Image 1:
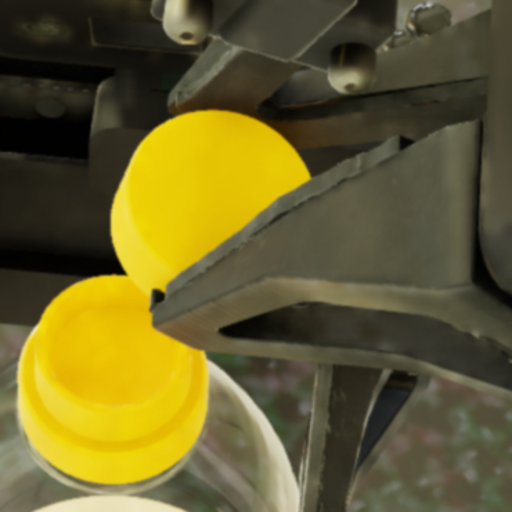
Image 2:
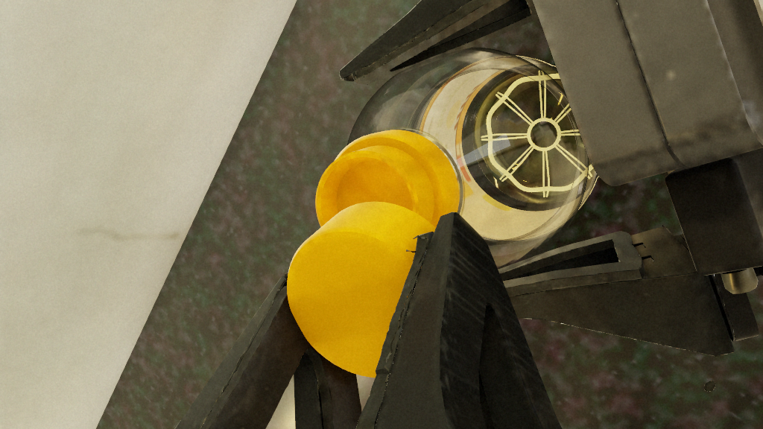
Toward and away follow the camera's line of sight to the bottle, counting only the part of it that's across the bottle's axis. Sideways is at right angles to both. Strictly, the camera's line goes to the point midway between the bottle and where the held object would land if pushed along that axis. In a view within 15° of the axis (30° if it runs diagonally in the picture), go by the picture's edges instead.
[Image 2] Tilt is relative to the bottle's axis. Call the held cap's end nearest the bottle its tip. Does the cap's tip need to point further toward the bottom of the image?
Yes
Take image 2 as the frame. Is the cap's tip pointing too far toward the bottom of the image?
No
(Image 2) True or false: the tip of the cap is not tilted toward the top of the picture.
False
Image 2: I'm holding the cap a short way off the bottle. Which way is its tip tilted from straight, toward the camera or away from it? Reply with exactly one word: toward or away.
toward
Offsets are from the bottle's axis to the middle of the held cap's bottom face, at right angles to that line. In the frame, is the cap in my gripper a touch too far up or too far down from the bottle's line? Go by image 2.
down
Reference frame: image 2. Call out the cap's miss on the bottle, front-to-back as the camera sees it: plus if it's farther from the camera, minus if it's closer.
-7.6 mm
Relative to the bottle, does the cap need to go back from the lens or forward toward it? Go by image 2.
Back from the lens, 7.6 mm.
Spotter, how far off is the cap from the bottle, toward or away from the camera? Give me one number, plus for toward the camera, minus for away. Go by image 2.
+7.6 mm
